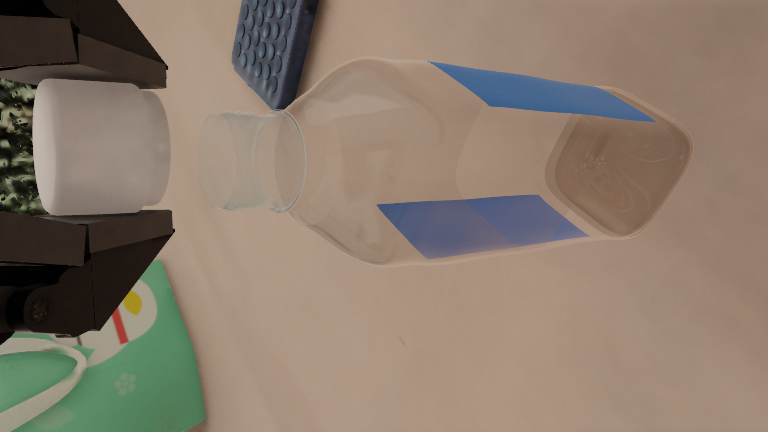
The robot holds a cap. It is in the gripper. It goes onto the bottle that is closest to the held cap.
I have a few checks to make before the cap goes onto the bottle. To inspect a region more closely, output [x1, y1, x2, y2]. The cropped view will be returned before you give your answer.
[0, 0, 300, 300]
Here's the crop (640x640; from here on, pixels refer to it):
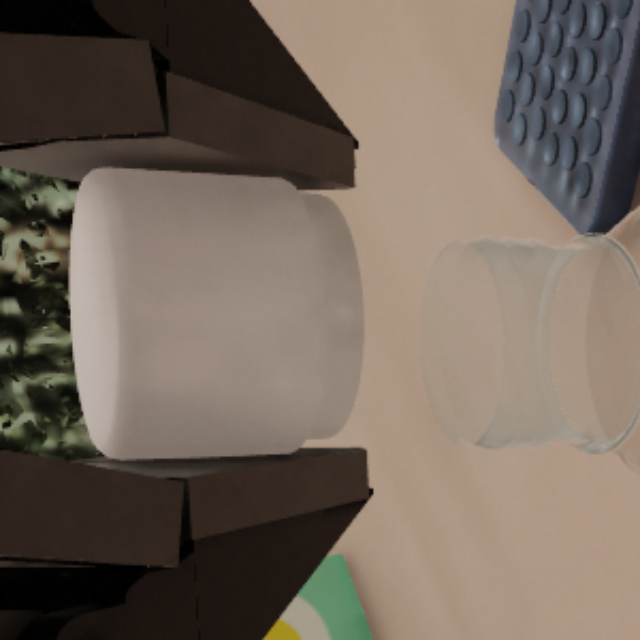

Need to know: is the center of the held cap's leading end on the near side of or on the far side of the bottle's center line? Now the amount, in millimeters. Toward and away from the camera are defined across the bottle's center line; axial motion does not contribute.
7 mm to the far side

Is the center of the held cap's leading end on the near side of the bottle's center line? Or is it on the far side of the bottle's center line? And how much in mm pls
7 mm to the far side
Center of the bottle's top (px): (475, 344)
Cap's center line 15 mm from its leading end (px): (187, 315)
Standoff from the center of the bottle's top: 16 mm
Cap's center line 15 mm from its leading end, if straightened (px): (188, 316)
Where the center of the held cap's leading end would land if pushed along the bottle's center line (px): (453, 319)
